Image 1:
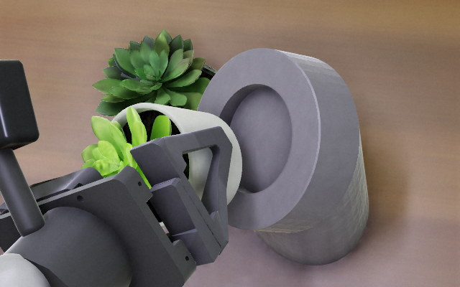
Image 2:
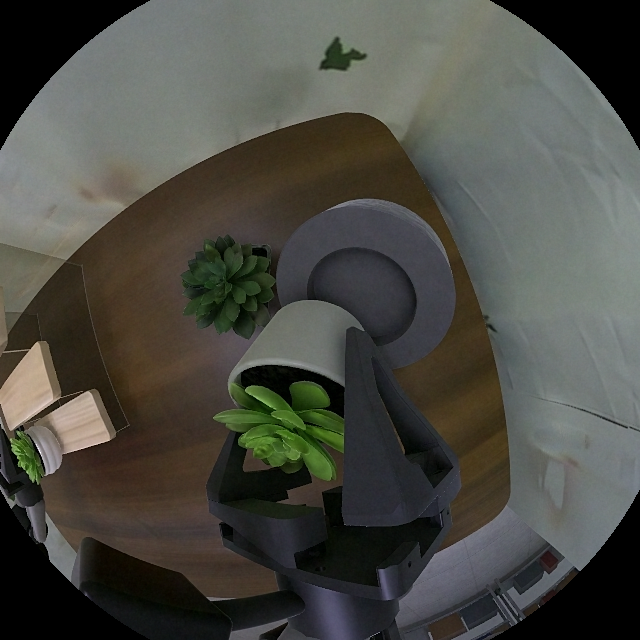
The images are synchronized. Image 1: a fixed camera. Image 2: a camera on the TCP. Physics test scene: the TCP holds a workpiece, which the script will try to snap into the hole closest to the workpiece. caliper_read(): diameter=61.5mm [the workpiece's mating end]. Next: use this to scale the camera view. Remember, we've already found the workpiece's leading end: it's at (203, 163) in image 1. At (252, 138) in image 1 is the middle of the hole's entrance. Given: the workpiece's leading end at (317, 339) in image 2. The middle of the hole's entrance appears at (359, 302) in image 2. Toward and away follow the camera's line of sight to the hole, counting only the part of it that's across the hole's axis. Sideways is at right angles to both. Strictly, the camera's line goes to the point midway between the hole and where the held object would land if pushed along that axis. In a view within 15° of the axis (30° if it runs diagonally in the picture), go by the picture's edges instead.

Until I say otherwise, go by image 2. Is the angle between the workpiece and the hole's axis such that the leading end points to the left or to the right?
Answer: left
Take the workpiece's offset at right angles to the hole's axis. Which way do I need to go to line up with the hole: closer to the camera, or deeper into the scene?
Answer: Closer to the camera.
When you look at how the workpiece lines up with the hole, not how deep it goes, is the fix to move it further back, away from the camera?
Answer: No
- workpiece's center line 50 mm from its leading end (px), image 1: (144, 166)
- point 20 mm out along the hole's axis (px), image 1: (226, 135)
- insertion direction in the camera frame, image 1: [0.72, 0.09, 0.69]
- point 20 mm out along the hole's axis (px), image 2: (349, 322)
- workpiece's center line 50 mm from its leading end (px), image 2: (296, 410)
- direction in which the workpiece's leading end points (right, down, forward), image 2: [0.19, -0.61, 0.77]
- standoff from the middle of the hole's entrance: 7.8 mm
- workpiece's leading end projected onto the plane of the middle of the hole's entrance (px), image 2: (322, 332)
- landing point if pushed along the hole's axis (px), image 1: (213, 165)
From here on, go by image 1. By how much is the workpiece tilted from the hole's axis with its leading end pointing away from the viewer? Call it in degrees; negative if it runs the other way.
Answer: 8
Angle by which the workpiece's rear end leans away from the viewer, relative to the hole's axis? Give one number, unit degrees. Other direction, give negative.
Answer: -8
